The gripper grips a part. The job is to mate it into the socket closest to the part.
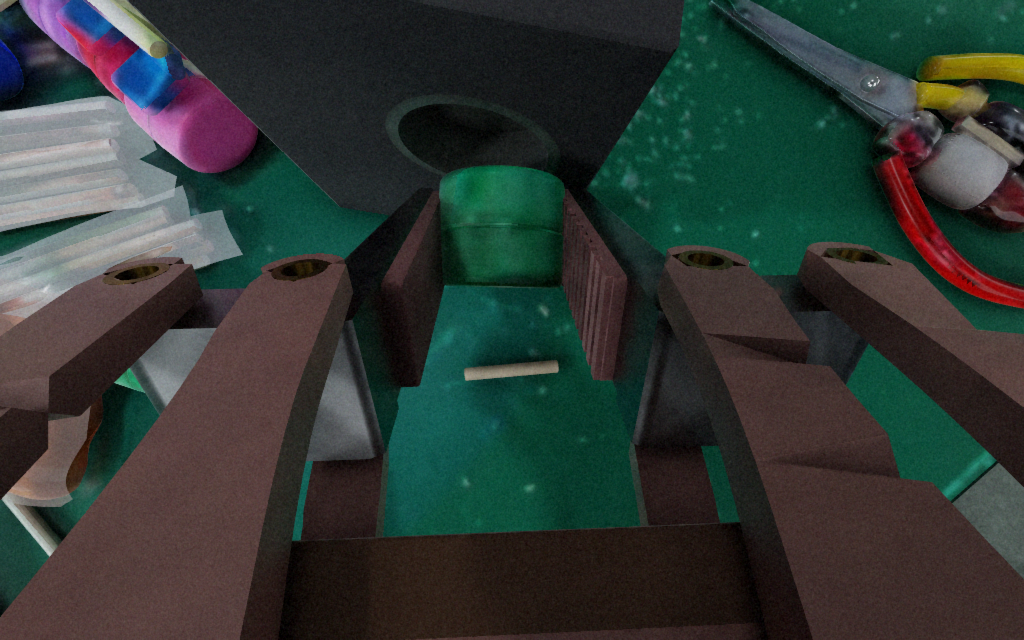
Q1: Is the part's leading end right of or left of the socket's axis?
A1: right

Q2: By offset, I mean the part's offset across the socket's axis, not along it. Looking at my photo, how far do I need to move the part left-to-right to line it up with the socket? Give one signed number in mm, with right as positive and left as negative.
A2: -8.3 mm

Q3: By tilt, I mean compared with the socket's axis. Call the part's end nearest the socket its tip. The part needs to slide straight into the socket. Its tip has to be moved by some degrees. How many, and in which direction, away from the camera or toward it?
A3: 8 degrees, away from the camera.

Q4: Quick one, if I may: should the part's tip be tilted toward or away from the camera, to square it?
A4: Away

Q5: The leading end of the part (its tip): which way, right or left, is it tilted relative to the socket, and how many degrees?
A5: Left, 8°

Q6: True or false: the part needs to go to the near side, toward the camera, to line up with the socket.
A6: True

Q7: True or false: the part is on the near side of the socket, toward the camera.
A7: False
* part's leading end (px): (502, 182)
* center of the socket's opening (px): (474, 150)
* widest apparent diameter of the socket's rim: 154 px
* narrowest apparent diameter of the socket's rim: 73 px
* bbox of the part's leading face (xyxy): [440, 163, 564, 197]
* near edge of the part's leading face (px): (510, 163)
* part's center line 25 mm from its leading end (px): (500, 281)
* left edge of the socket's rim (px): (398, 134)
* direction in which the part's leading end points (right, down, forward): [0.02, -1.00, -0.07]
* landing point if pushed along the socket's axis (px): (506, 159)
